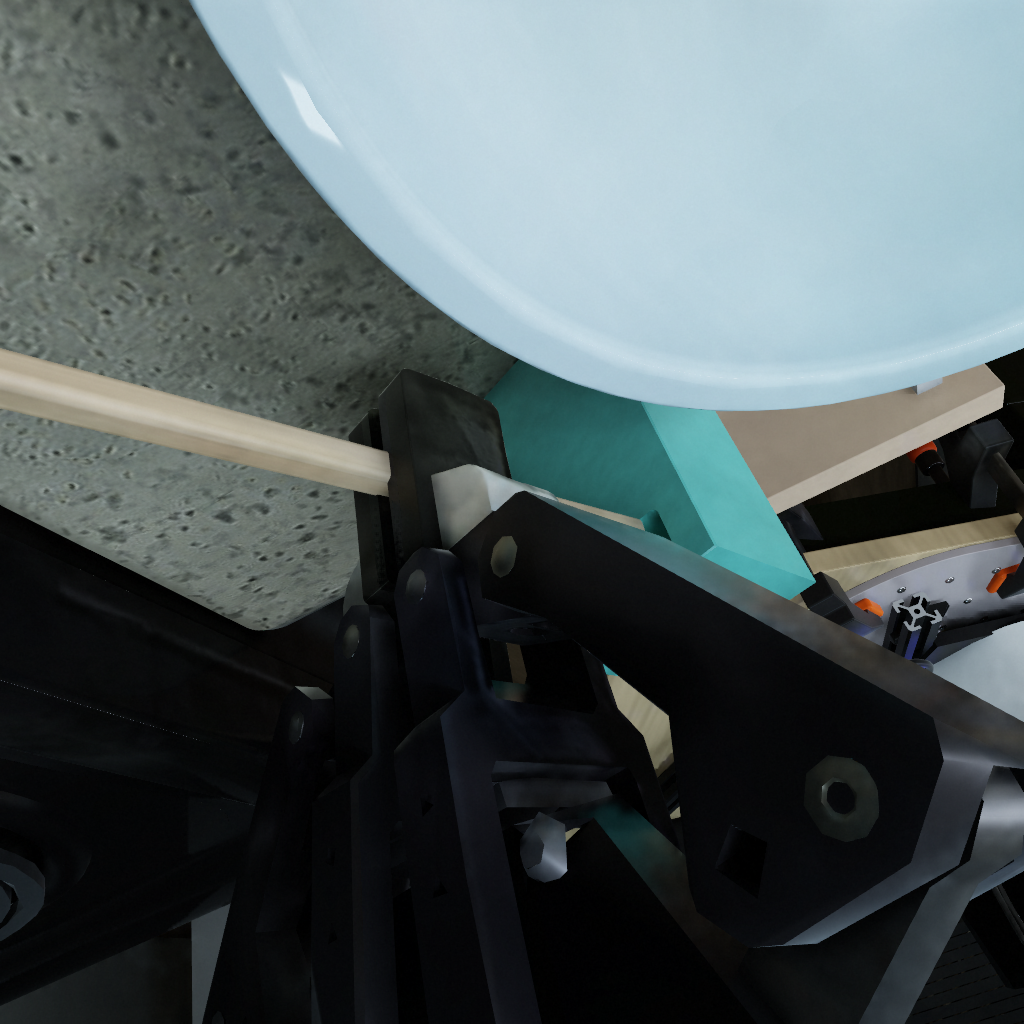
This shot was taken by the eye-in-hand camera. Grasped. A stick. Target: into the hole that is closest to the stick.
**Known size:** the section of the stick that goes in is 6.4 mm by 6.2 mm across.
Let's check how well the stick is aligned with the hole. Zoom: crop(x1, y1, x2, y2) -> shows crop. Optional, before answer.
crop(550, 490, 670, 610)
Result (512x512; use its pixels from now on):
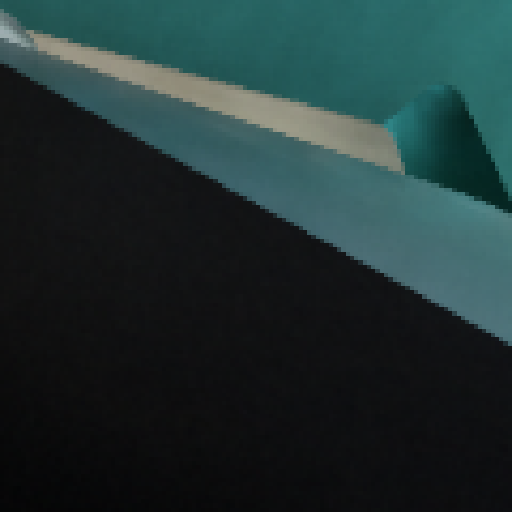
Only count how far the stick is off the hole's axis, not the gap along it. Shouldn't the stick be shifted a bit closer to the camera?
Yes
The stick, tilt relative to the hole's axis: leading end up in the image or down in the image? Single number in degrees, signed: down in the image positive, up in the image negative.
-3.2
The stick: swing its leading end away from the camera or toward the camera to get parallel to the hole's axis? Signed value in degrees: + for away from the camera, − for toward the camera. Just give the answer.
0.6
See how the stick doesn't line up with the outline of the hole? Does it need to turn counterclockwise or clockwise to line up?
counterclockwise
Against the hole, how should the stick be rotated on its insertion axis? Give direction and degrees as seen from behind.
Anticlockwise 5.8°
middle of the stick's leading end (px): (366, 203)
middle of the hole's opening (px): (412, 213)
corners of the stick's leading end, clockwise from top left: (305, 181), (391, 118), (429, 225), (341, 287)
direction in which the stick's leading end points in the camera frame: [0.76, 0.19, 0.62]
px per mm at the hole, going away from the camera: 15.2
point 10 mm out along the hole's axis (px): (281, 168)
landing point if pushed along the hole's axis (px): (376, 206)
